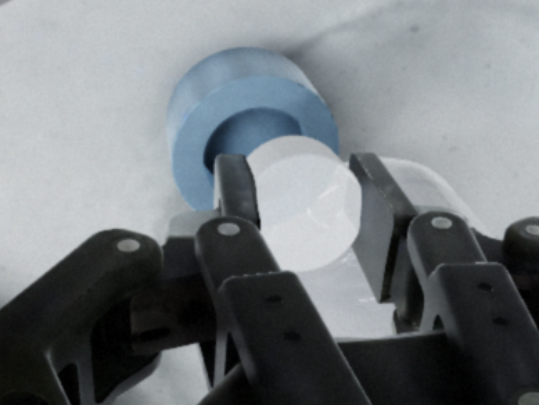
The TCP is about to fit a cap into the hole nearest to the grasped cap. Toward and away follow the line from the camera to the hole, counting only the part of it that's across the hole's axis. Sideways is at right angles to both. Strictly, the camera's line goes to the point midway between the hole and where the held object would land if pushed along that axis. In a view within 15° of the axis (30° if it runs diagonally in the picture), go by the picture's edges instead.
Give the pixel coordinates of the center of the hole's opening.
(257, 157)

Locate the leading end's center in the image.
(291, 191)

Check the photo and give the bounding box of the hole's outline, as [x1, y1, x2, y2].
[203, 107, 310, 204]

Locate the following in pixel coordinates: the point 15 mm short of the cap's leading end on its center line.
(302, 210)

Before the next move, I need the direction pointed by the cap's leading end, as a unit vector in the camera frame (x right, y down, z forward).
[-0.01, -0.13, 0.99]

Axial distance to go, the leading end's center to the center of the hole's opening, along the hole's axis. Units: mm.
19 mm

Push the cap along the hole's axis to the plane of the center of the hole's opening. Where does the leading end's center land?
(276, 158)

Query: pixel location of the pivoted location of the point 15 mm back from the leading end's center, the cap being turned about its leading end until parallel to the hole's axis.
(305, 222)

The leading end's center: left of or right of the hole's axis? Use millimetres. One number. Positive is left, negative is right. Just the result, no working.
-5

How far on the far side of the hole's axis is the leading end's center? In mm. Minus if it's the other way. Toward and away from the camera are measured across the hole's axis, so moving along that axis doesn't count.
+3

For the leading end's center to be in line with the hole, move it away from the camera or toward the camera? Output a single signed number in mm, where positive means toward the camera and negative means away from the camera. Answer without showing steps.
+3

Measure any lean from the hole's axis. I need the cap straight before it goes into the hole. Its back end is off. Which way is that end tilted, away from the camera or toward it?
Toward the camera.

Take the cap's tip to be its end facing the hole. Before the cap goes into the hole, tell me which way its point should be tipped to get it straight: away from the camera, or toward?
Toward
